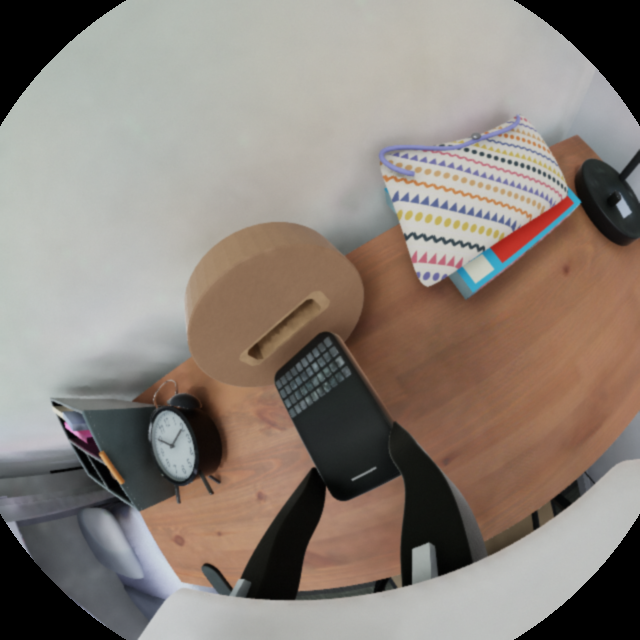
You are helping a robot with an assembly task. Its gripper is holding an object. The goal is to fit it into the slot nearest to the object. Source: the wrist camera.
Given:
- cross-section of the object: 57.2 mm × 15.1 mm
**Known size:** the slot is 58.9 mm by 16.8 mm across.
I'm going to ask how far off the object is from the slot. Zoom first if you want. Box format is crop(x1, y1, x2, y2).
crop(150, 250, 460, 560)
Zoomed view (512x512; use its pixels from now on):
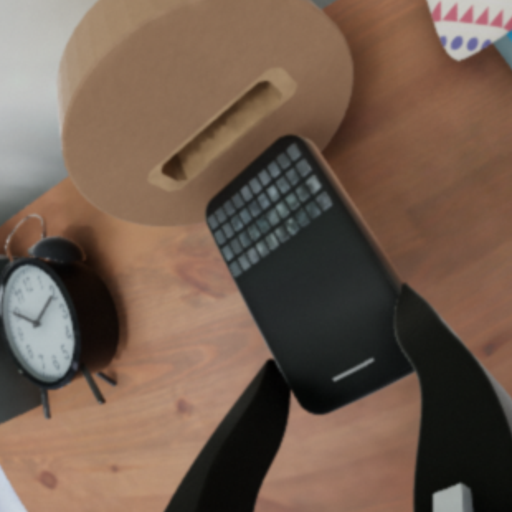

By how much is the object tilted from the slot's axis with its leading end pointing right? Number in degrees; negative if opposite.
0

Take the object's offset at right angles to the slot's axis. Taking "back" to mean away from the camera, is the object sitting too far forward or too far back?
too far back

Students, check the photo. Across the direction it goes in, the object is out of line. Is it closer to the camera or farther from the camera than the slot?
Farther

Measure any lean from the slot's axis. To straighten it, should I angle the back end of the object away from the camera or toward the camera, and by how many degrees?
Toward the camera, 8 degrees

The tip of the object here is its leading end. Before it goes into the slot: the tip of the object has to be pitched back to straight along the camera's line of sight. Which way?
Away from the lens

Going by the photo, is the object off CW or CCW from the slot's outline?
It's off 10° CCW.

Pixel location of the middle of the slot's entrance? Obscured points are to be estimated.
[220, 134]

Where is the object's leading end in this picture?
[250, 170]

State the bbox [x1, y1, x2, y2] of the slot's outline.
[161, 81, 281, 180]

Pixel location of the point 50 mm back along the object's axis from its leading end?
[308, 275]

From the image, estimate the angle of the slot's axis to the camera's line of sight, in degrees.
49°

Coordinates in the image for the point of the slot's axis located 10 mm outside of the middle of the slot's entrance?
[229, 151]

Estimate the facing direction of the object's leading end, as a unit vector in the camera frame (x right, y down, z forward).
[-0.46, -0.73, 0.51]

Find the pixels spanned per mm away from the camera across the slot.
1.6

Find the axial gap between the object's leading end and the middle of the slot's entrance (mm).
11.7 mm

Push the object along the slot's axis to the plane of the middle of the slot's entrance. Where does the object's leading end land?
[239, 151]

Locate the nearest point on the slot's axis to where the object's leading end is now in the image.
[230, 154]

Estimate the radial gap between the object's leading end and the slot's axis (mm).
16.2 mm
